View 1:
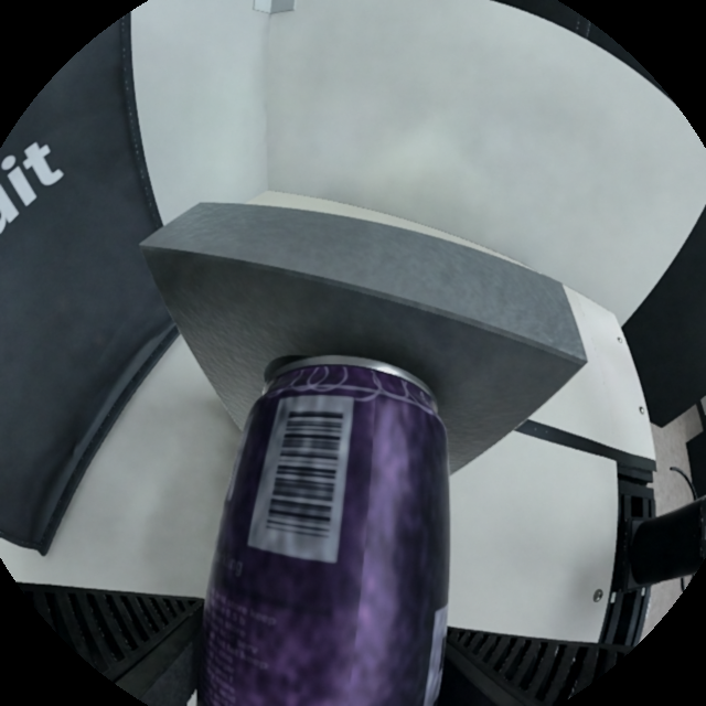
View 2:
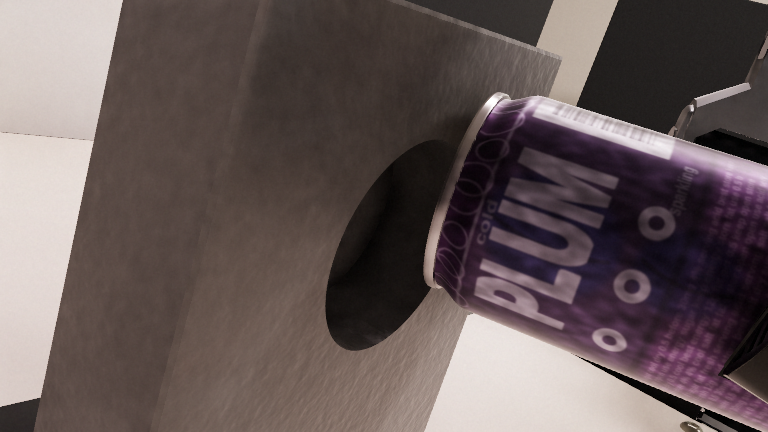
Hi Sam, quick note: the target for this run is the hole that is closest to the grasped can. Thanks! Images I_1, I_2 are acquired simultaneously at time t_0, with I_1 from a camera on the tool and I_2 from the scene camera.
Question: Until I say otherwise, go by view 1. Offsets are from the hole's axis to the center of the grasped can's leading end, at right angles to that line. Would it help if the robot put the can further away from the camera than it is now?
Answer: Yes
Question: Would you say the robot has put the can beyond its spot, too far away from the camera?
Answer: No
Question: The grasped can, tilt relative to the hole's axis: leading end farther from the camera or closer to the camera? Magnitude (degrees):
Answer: farther, 4 degrees
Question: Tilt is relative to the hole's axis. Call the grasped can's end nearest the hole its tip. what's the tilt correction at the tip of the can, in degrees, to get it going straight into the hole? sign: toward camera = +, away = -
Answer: +4°
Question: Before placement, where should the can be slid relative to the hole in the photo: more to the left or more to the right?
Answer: It should be slid more to the left.
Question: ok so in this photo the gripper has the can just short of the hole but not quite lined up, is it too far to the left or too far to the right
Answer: too far to the right
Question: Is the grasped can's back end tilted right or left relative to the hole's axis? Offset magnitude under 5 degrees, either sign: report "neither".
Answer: right
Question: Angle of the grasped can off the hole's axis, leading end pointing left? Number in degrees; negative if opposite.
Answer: 13
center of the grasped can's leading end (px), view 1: (349, 407)
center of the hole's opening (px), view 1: (334, 408)
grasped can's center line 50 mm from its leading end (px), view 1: (329, 578)
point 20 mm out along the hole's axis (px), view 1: (314, 454)
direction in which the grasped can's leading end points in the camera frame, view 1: [0.09, -0.76, 0.64]
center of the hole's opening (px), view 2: (402, 247)
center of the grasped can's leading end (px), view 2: (462, 189)
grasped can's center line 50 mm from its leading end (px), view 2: (656, 259)
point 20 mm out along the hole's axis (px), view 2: (466, 281)
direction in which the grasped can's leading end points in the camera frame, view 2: [-0.89, -0.34, 0.29]
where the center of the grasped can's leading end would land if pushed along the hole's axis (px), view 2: (439, 179)
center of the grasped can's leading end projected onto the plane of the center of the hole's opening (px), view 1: (356, 388)
